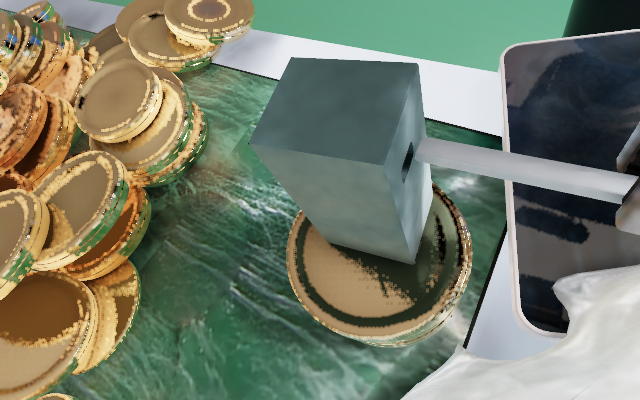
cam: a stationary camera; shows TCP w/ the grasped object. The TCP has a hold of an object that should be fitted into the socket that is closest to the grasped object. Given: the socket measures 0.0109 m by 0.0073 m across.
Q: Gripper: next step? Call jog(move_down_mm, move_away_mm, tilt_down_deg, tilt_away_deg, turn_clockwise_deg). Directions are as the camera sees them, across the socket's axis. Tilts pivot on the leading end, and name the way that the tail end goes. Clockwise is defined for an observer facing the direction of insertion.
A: jog(4.3, -1.4, -3, -3, -12)
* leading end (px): x=417, y=148
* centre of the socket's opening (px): x=407, y=162
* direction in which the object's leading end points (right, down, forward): [-0.90, -0.25, 0.37]
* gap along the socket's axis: 1.8 mm
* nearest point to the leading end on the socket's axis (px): x=413, y=163
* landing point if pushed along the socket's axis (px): x=411, y=147
